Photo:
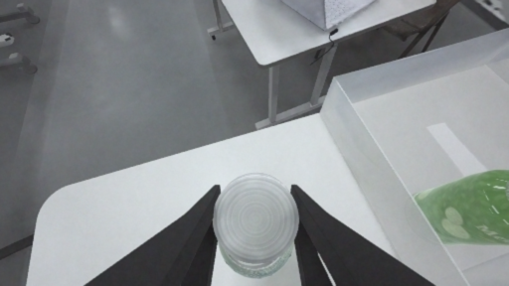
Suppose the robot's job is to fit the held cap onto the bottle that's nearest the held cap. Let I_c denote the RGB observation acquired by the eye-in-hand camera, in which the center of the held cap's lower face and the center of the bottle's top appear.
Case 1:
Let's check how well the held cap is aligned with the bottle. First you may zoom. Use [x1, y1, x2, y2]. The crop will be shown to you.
[160, 126, 320, 286]
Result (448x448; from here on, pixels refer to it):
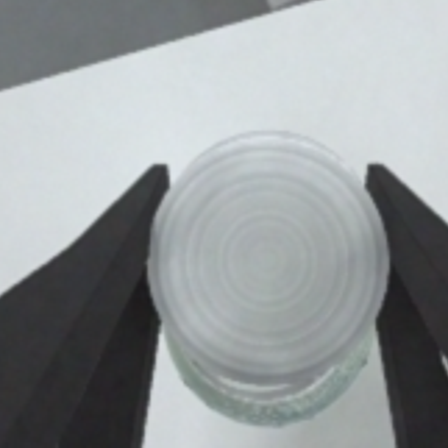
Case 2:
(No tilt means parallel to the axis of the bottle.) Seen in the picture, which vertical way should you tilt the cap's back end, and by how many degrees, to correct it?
Up, 22°
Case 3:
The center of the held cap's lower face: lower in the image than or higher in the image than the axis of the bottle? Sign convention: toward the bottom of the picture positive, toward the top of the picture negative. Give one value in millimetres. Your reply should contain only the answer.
-7.6
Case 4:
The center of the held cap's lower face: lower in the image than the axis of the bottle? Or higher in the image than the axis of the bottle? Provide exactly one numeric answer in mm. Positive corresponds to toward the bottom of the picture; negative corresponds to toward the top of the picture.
-7.6
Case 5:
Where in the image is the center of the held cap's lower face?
(268, 241)
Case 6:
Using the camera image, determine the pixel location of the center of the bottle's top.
(258, 291)
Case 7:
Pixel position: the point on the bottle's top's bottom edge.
(258, 392)
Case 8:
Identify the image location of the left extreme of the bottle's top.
(172, 291)
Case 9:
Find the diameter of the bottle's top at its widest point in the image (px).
189 px
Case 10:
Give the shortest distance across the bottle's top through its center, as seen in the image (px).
173 px
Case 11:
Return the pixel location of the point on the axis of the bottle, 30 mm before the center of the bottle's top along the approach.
(245, 278)
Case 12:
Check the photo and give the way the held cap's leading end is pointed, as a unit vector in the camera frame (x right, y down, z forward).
[0.03, 0.08, 1.00]
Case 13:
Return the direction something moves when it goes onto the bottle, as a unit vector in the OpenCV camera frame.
[0.06, 0.44, 0.90]
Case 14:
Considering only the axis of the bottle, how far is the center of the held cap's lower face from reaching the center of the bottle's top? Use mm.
Unclear from nearly end-on: about 10 to 24 mm. A side view would settle it.
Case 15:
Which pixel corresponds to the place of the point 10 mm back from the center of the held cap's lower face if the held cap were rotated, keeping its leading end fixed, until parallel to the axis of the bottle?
(265, 232)
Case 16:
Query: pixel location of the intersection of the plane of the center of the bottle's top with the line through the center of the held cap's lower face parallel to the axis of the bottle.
(272, 250)
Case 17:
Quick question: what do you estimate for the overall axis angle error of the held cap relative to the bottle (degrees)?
22 deg
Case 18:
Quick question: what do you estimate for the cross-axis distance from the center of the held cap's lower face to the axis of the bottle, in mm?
8.1 mm
